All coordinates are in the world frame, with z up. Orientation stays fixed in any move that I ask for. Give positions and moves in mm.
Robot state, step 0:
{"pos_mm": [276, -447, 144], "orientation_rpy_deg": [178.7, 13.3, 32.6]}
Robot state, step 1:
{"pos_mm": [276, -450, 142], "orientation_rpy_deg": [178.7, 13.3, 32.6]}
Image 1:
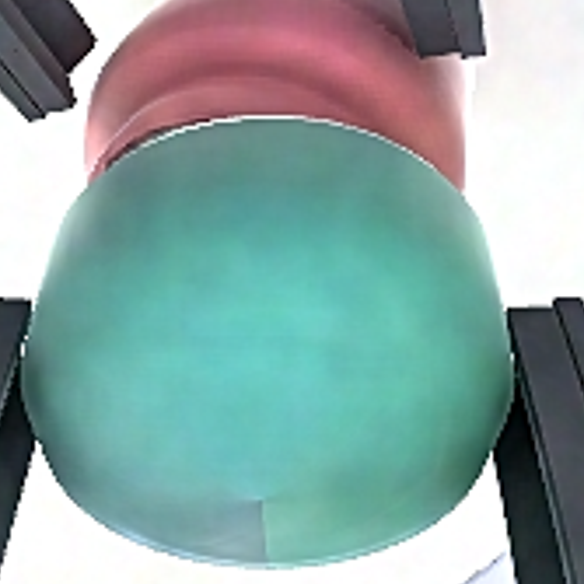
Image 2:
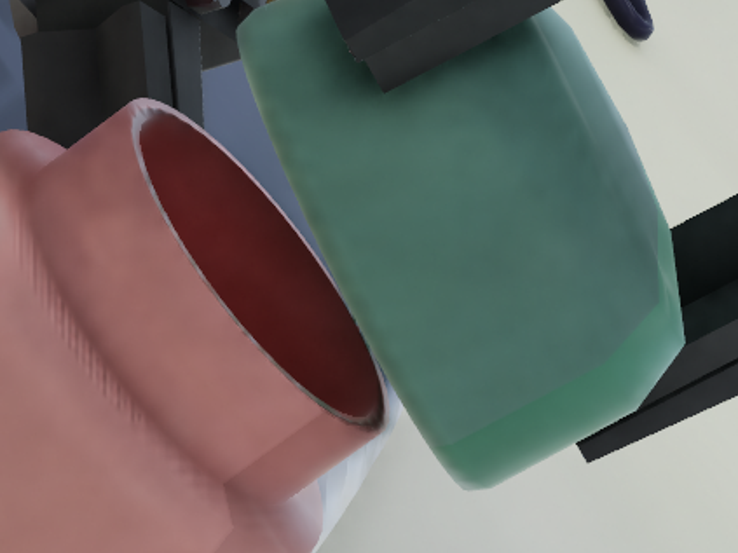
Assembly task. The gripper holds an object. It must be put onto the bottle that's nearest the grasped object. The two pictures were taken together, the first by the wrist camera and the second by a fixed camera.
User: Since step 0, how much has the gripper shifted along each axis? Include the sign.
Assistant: [0, -3, -2]
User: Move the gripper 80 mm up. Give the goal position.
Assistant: [276, -450, 222]
